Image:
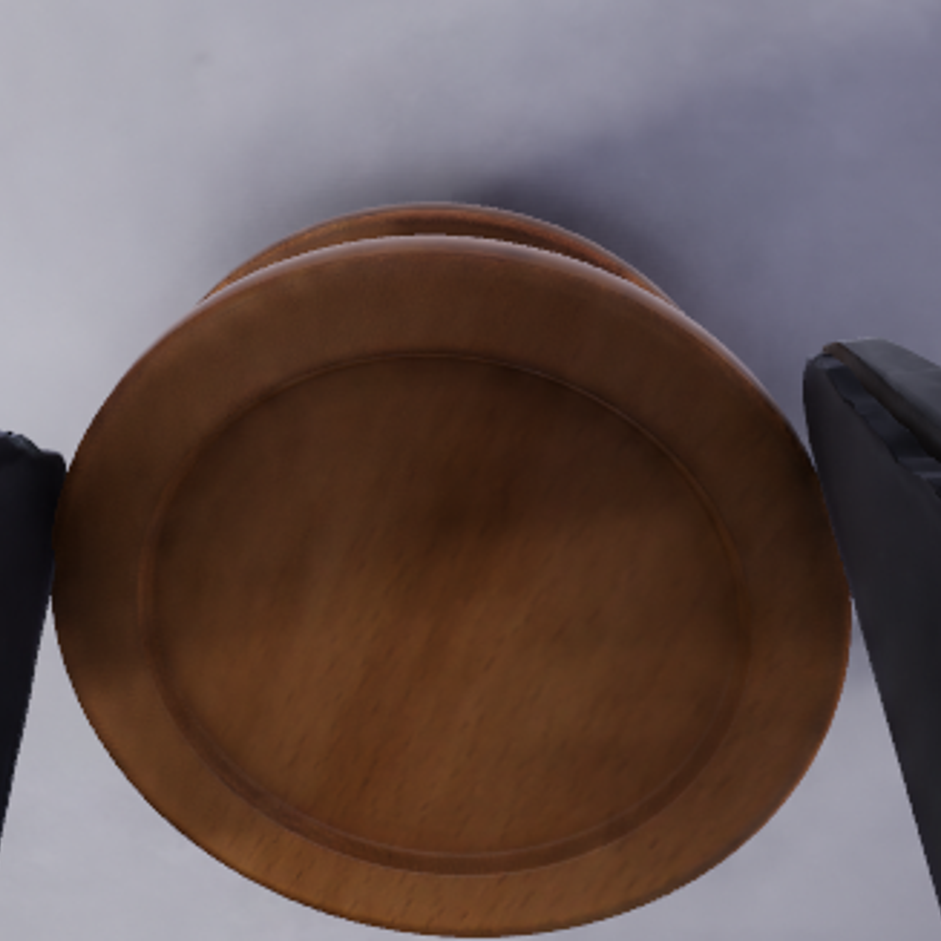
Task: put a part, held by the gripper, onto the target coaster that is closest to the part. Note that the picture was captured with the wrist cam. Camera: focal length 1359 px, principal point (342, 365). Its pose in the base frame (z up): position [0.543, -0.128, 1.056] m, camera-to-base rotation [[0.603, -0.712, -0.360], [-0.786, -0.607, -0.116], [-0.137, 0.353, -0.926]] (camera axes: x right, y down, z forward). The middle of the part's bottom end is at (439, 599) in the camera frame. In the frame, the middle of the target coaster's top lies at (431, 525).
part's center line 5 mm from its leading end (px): (437, 623)
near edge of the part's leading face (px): (497, 233)
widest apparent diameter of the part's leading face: 776 px
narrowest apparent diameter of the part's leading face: 656 px
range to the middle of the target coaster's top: 19.6 cm
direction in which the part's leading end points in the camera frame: [0.13, -0.39, 0.91]
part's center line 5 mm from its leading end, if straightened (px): (436, 621)
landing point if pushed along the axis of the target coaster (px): (455, 482)
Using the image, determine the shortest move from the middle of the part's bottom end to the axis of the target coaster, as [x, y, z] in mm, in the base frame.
[-7.6, -1.6, 0.0]
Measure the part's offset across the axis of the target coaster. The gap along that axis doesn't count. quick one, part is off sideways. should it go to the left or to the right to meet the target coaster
to the left
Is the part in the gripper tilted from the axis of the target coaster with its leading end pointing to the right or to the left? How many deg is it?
1 degree left
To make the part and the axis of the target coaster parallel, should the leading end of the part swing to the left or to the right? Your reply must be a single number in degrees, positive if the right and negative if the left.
1
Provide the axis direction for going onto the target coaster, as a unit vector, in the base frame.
[0.00, 0.00, -1.00]
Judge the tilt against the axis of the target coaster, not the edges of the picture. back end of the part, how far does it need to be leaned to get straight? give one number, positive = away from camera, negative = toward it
-2°
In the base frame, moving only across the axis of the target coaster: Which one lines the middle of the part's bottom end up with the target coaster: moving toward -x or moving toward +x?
-x
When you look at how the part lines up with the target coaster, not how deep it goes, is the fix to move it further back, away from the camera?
Yes
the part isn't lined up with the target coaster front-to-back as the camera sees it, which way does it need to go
back, away from the camera
